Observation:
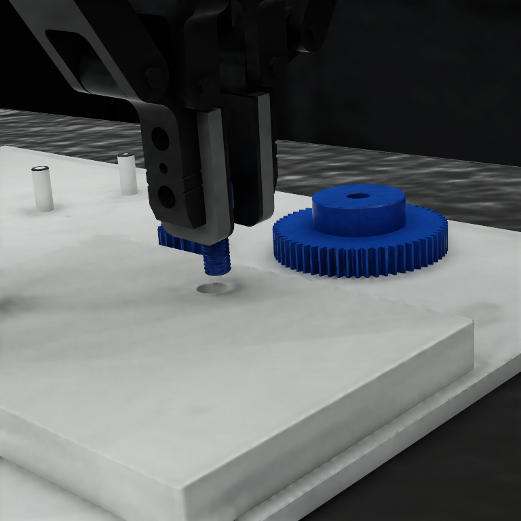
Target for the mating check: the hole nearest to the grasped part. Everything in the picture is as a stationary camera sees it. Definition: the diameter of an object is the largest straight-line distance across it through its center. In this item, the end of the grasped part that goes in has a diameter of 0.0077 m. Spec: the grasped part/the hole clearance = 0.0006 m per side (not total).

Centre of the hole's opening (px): (212, 287)
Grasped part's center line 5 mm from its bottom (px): (216, 254)
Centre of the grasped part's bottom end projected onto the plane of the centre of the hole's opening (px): (218, 284)
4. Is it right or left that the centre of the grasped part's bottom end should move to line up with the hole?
Left
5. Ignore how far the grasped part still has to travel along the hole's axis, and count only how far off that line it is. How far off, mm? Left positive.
-1.9 mm
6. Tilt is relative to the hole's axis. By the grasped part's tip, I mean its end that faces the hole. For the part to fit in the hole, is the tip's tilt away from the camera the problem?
Yes
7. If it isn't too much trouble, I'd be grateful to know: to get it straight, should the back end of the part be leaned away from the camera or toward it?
Away
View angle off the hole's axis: 71°
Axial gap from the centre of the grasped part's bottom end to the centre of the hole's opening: 4.3 mm
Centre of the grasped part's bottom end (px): (217, 270)
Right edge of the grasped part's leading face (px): (231, 269)
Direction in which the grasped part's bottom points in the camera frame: [0.06, 0.91, 0.40]
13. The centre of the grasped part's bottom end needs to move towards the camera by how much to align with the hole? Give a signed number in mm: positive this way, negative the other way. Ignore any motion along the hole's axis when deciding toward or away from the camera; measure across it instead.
+2.1
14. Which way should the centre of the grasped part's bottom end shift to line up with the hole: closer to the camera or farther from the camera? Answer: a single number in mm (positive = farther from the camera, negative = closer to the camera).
-2.1
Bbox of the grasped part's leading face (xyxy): [204, 264, 231, 276]
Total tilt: 6°
